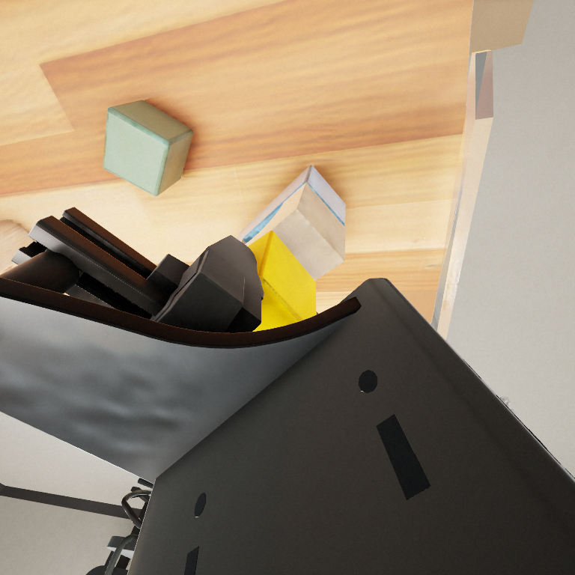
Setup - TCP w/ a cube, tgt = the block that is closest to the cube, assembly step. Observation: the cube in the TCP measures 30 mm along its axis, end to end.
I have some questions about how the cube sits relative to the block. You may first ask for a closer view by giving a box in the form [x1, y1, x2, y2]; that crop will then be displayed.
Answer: [120, 120, 450, 450]
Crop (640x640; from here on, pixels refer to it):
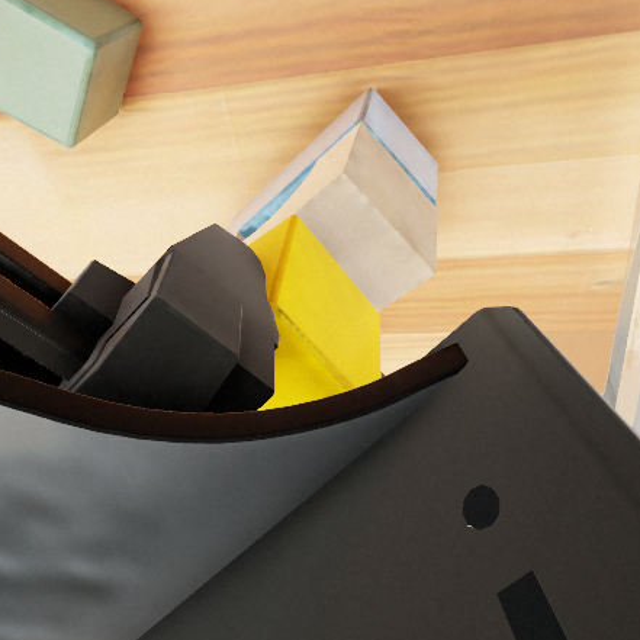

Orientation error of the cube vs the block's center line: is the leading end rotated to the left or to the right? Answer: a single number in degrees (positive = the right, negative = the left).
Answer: -4

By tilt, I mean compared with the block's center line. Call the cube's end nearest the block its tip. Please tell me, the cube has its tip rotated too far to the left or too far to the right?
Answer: Too far to the left.

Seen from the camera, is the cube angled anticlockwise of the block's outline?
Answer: No

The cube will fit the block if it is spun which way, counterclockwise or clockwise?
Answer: counterclockwise

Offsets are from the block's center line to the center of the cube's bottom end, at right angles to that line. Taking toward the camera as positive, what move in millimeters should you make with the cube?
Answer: -9.4 mm

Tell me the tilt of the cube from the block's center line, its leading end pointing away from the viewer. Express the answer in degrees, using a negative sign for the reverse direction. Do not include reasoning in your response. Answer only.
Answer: 3

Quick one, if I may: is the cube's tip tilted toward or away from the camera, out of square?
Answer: Away

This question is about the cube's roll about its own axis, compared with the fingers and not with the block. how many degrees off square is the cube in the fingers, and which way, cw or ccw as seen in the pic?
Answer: 8° cw

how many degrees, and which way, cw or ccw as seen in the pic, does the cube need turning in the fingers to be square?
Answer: 8° ccw

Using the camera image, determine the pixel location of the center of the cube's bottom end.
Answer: (285, 299)

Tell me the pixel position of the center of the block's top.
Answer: (290, 300)

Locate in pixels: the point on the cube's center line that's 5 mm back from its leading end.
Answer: (282, 313)

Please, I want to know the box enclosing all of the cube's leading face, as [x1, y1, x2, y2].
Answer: [188, 210, 382, 371]

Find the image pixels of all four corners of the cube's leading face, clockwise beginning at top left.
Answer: (188, 284), (295, 210), (382, 314), (277, 371)

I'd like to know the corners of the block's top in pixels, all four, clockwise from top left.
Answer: (165, 322), (342, 172), (437, 274), (252, 392)

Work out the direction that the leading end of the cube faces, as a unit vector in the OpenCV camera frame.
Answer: [0.07, -0.60, 0.80]

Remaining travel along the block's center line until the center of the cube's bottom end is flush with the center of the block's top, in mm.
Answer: 12.1 mm

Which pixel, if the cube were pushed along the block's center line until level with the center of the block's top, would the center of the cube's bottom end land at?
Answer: (297, 267)
